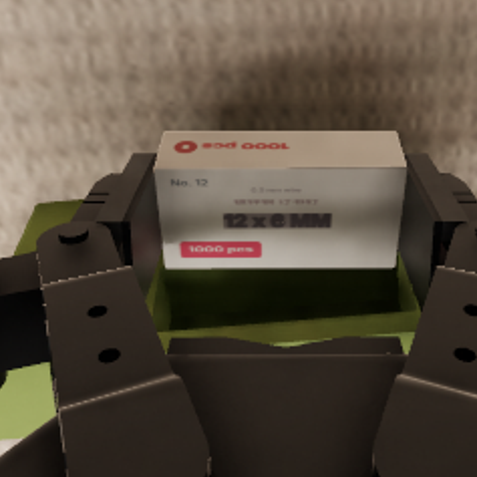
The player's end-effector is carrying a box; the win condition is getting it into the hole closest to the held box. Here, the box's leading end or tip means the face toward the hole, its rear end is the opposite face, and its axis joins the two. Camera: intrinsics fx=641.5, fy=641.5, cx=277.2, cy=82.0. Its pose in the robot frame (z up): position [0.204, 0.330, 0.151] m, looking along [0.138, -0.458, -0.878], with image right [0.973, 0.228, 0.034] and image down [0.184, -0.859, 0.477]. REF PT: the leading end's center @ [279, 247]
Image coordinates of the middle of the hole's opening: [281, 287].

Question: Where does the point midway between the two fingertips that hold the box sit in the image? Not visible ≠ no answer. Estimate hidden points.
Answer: [280, 195]
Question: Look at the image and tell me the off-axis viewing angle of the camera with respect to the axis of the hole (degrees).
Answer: 44°
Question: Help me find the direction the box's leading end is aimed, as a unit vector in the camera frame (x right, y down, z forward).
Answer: [0.00, 0.87, 0.49]
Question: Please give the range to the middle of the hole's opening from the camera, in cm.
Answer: 16.0 cm
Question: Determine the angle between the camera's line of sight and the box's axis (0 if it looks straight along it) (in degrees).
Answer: 47°
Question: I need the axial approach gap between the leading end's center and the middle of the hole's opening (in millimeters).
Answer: 3 mm
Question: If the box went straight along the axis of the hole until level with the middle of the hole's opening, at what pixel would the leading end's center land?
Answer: [280, 256]
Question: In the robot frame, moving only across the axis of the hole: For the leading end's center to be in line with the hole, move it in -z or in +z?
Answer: +z
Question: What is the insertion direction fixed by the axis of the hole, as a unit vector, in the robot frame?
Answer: [0.30, -0.95, 0.00]
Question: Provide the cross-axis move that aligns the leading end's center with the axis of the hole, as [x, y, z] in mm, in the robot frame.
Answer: [-0.2, -0.1, 10.2]
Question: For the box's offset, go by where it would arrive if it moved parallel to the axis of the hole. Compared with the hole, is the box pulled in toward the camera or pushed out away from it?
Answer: Pushed out
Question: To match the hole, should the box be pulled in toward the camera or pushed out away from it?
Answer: Pulled in
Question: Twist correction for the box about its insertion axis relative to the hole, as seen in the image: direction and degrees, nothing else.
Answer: counterclockwise 2°
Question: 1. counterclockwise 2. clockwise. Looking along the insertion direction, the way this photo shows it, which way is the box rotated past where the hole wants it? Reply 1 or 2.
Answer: 2
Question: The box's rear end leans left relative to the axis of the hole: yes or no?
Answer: no
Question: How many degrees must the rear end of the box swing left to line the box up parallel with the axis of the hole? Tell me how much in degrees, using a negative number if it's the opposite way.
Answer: 4
